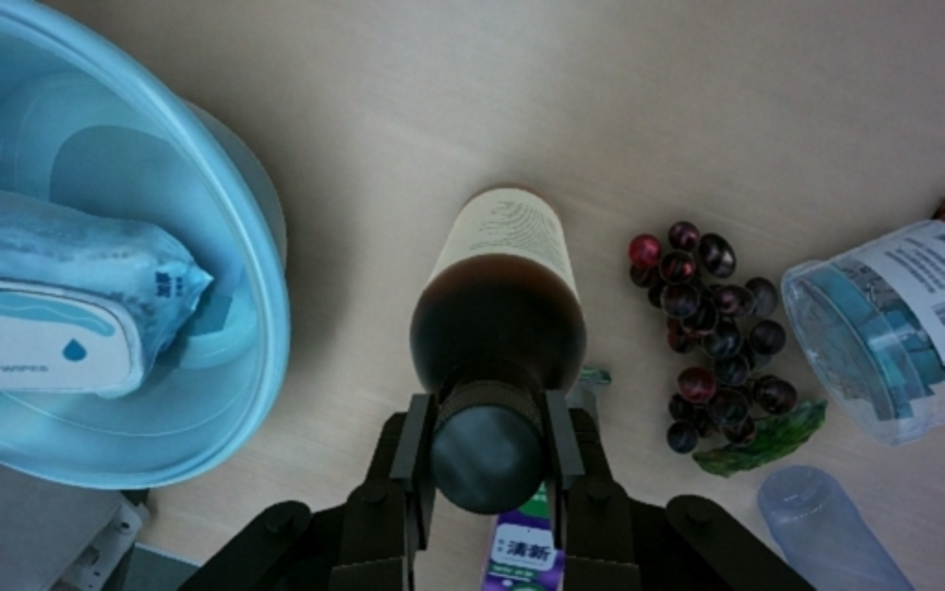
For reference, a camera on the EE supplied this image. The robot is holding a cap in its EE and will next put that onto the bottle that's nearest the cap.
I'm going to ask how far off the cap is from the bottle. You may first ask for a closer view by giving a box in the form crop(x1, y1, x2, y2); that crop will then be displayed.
crop(410, 270, 650, 510)
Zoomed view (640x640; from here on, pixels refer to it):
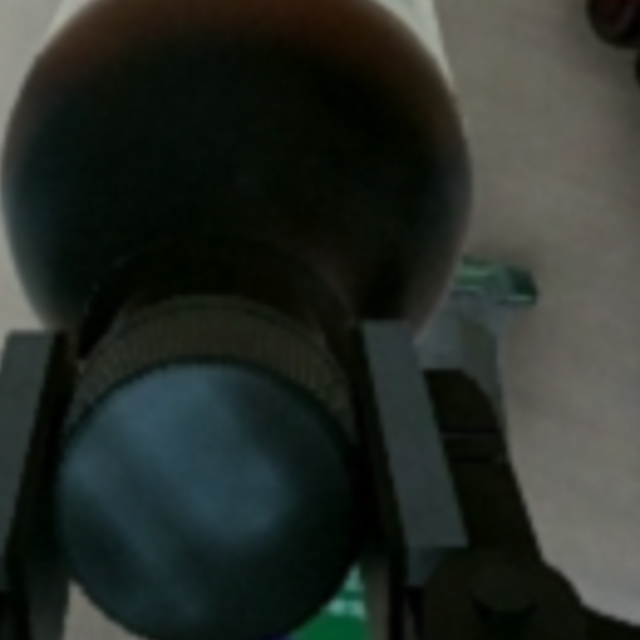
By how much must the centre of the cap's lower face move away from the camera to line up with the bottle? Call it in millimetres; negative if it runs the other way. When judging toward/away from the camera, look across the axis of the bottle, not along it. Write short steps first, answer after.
Leading end at (211, 434), bottle at (217, 355)
Gap along the axis ≈ 13.5 mm
Pushed straight on, it lands at (218, 356)
Its miss has a component of 1.4 px further from the camera
Scale that way ≈ 7.15 px/mm
Offset = 1.4 / 7.15 = 0.2 mm
Answer: -0.2
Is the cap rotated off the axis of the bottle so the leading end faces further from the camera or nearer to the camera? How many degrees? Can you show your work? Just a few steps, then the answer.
If it were straight, the cap would be seen about 40° from end-on
It's seen about 24° from end-on
Its back end leans 40 - 24 = 16° nearer to the camera, so its leading end points further from the camera
Answer: 16° further
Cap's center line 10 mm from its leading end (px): (209, 477)
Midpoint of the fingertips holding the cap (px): (210, 432)
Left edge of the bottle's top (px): (77, 340)
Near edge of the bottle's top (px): (228, 235)
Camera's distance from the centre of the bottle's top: 15.9 cm
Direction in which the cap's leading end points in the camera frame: [0.05, -0.15, 0.99]
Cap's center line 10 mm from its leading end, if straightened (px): (204, 501)
